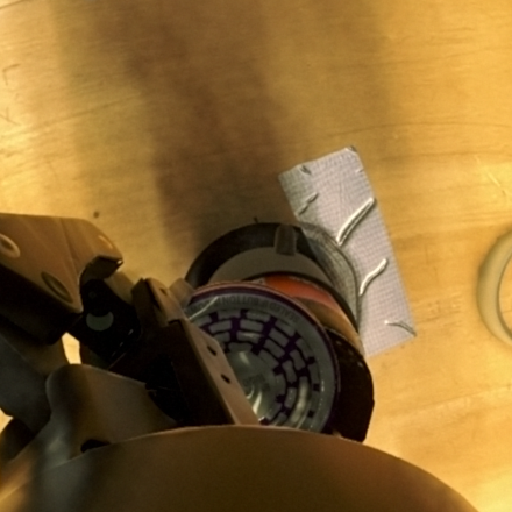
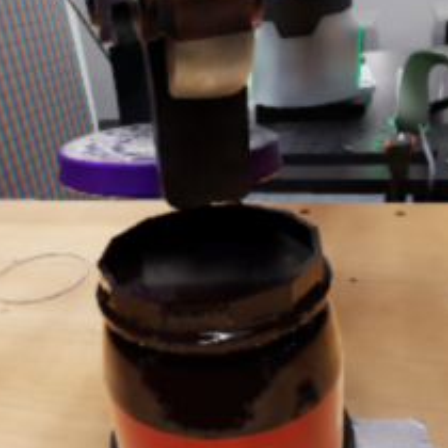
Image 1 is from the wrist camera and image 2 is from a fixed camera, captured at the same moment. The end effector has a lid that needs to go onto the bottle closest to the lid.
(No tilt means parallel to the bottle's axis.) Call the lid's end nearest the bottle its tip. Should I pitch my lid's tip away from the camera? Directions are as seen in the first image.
No.
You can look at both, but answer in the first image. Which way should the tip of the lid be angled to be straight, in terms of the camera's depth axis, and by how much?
Toward the camera, 6°
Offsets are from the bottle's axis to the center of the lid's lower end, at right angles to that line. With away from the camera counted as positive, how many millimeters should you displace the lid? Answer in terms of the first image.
22 mm
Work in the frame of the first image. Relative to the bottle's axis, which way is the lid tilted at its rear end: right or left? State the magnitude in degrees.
2° right
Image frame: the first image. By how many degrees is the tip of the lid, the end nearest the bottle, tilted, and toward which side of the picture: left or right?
2° to the left
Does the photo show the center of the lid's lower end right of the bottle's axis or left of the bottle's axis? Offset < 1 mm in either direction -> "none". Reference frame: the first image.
Left
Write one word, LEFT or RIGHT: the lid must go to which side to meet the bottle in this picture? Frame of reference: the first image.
RIGHT
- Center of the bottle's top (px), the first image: (294, 414)
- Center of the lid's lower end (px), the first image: (236, 382)
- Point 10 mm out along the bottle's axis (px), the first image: (298, 427)
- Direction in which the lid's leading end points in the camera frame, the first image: [-0.02, -0.15, 0.99]
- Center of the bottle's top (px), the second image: (207, 245)
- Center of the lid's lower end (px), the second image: (170, 168)
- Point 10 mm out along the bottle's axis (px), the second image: (203, 210)
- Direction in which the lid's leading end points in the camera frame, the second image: [0.06, 0.91, 0.40]
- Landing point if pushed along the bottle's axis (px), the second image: (175, 210)
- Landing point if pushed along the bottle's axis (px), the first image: (236, 366)
